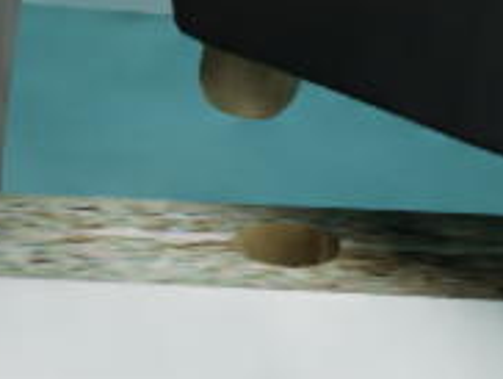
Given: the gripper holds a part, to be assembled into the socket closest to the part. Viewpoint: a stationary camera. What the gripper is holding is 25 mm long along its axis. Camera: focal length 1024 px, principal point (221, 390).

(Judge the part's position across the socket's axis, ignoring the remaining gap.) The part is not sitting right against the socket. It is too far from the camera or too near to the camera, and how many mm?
Too far from the camera, by 7.3 mm.
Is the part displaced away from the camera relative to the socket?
Yes
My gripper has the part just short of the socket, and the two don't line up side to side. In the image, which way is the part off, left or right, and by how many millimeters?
Left, 3.7 mm
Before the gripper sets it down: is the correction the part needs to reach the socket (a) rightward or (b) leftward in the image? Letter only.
a
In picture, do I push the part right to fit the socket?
Yes
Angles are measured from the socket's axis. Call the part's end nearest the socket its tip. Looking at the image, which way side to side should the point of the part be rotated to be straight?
Right
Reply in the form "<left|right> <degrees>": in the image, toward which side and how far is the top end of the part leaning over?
right 9.5
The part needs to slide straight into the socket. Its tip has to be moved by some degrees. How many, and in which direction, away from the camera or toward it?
5.8 degrees, toward the camera.
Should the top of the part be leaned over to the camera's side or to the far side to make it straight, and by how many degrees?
To the far side, 5.8 degrees.
